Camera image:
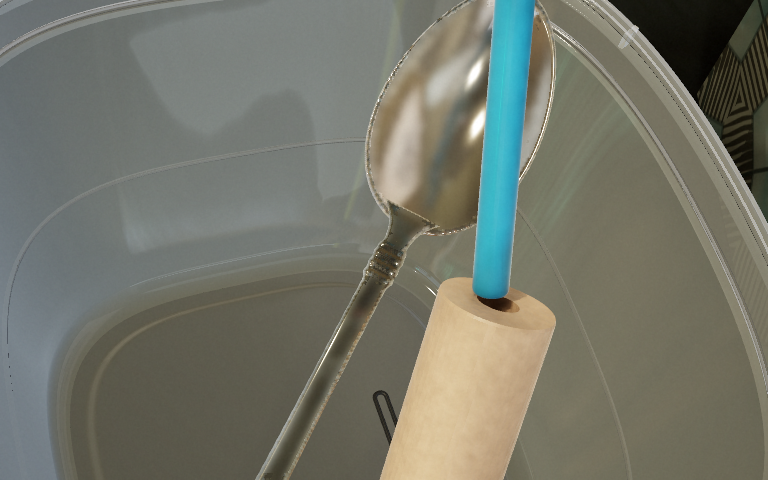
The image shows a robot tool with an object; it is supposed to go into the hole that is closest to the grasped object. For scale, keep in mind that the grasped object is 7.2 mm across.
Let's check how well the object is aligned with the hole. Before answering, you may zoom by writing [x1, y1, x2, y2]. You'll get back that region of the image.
[400, 120, 610, 330]
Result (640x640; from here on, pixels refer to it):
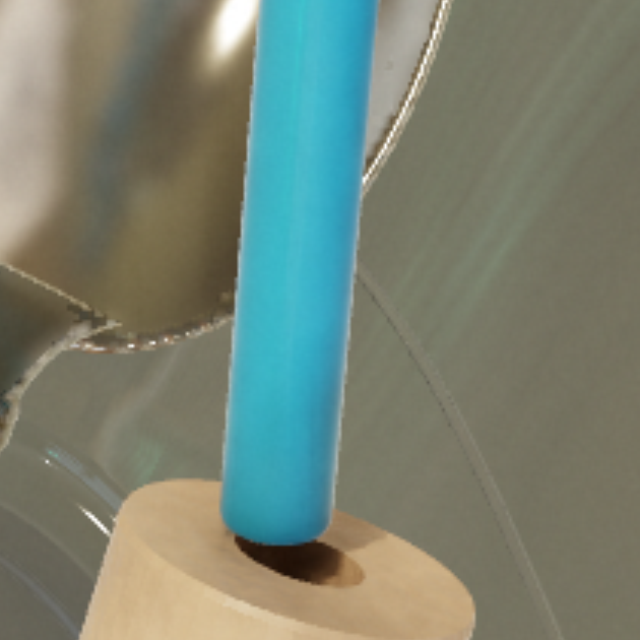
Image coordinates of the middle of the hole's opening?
(299, 557)
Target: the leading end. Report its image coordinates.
(274, 528)
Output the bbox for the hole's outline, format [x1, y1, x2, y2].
[234, 527, 364, 587]
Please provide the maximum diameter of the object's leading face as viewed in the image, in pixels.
114
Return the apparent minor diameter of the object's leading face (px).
48
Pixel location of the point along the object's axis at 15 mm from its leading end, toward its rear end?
(292, 310)
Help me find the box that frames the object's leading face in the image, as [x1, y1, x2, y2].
[217, 504, 331, 553]
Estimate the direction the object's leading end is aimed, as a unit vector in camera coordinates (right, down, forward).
[-0.05, 0.92, 0.39]
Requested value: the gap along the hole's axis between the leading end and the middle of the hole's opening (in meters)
0.001
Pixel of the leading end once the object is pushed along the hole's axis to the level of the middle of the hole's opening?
(270, 540)
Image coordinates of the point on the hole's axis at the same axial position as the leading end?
(303, 545)
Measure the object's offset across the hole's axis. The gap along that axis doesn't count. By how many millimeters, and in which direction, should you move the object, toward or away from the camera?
1 mm toward the camera
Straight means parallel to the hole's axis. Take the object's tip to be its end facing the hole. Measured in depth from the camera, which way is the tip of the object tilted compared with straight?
Away from the camera
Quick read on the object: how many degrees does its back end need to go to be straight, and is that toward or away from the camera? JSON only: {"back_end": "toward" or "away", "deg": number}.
{"back_end": "away", "deg": 7}
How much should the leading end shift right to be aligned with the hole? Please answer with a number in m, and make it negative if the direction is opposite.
0.002
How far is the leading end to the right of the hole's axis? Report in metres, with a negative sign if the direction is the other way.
-0.002
